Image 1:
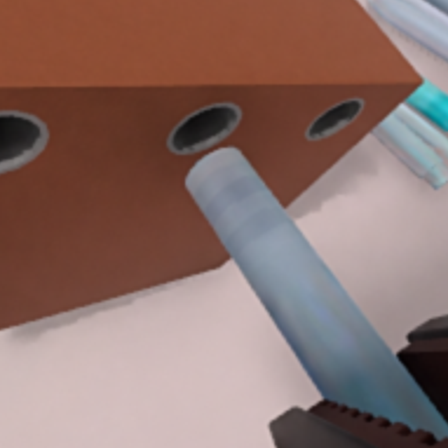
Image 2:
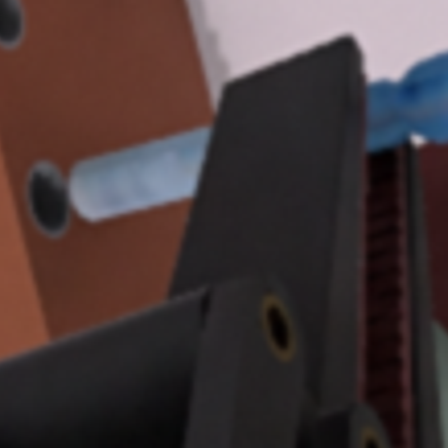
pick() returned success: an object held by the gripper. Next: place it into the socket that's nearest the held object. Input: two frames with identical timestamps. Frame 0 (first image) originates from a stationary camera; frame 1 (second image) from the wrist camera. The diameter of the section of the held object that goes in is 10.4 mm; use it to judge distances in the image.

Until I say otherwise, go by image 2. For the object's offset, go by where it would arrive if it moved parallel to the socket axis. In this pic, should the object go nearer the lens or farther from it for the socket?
Nearer
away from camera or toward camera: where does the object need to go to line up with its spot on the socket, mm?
toward camera, 2.4 mm
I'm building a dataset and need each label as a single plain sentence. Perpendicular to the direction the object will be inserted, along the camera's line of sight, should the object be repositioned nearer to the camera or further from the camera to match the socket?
It should be repositioned nearer to the camera.
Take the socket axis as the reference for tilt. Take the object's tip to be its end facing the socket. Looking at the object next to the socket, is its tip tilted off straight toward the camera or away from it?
Its tip is tilted off away from the camera.
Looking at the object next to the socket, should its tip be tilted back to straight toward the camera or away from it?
Its tip should be tilted back toward the camera.
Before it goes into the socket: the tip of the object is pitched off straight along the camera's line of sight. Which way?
Away from the lens
